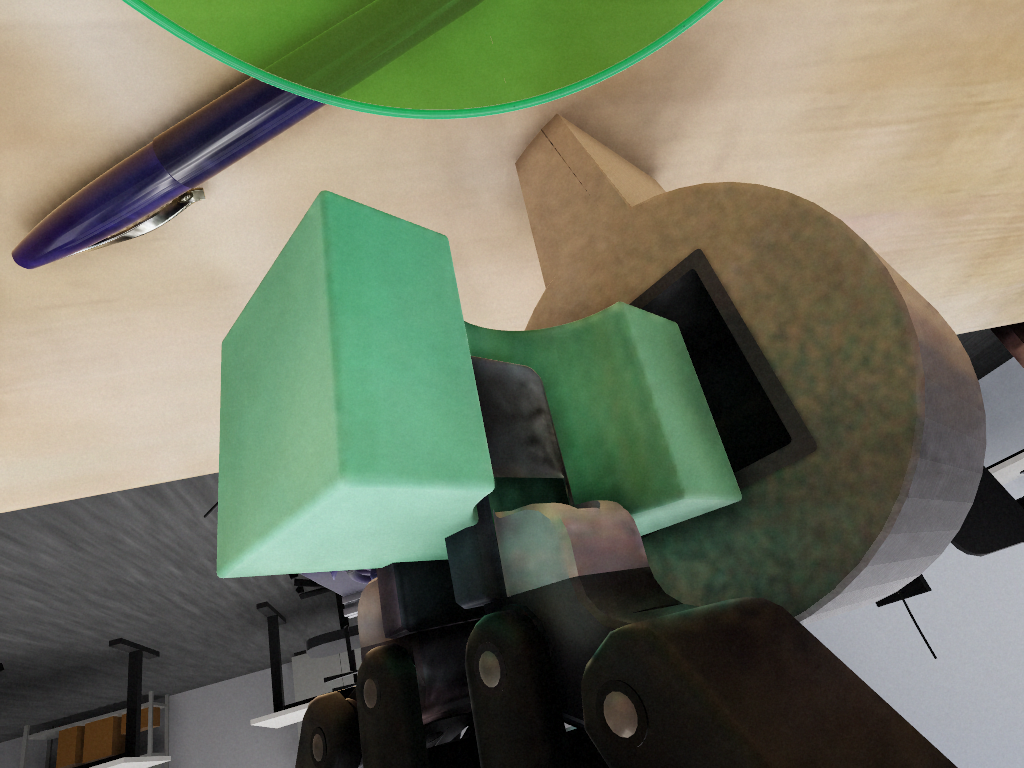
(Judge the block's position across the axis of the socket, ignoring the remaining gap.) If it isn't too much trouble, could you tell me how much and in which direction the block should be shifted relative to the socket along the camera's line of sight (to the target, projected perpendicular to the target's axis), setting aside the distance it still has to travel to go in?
2.1 mm toward the camera
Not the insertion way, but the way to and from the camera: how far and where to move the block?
2.1 mm closer to the camera
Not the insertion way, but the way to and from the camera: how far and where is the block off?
2.1 mm too far from the camera
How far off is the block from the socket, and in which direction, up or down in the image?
8.8 mm down
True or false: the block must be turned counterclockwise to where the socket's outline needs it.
True
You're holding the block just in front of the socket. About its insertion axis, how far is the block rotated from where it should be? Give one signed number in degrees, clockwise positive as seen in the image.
+6°
